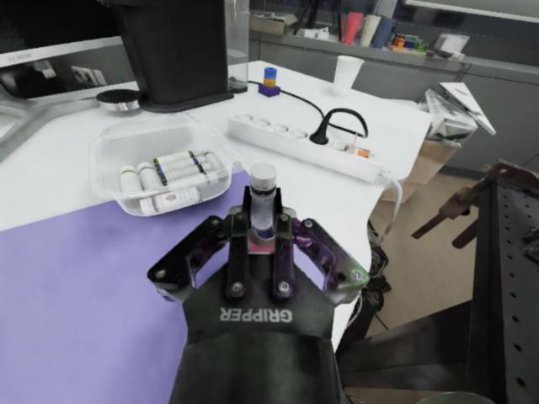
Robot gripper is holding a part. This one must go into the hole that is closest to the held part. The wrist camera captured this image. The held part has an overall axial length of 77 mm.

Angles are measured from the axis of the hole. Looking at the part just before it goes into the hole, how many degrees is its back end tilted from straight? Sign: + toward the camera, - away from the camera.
+3°
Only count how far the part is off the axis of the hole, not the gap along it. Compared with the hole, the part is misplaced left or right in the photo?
Left
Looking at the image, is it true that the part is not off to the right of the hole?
Yes
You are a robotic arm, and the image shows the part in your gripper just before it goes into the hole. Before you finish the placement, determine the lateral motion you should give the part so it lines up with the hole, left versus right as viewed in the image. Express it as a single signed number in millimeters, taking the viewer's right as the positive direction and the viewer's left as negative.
+5.9 mm
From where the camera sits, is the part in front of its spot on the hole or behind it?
in front
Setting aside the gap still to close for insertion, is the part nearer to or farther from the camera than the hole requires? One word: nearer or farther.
nearer
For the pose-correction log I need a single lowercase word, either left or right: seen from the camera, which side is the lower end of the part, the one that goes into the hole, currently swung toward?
right
